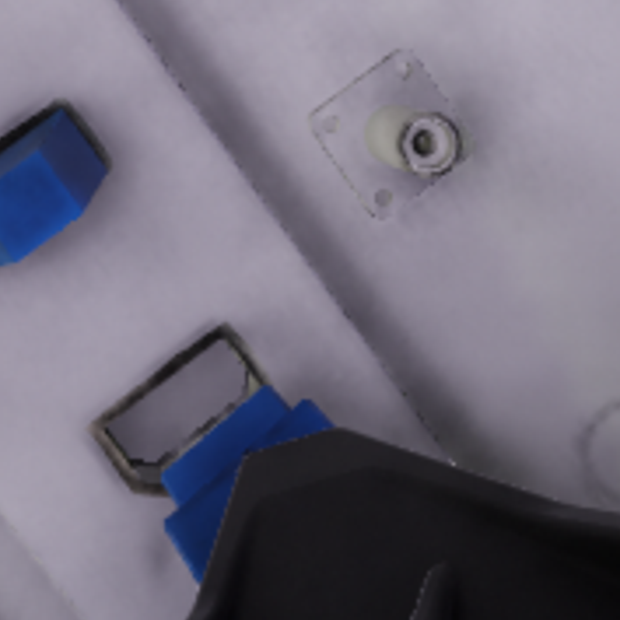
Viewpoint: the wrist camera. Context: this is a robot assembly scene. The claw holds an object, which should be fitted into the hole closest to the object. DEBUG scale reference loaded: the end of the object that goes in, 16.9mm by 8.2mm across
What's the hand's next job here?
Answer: Tilt the object's back end 8° to the left and 11° toward the top of the picture, pivoting on its leading end. Turn it 4° clockwise, as seen from its back end. Shift the object 1.9 mm to the left. Then slide it straight in.
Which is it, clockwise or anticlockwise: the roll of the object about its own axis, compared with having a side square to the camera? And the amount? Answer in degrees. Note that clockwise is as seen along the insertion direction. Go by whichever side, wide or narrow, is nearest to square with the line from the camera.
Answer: anticlockwise, 4°
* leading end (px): (232, 451)
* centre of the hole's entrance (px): (189, 417)
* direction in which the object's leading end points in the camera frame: [-0.30, -0.22, 0.93]
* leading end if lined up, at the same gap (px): (216, 455)
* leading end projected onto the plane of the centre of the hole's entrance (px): (204, 412)
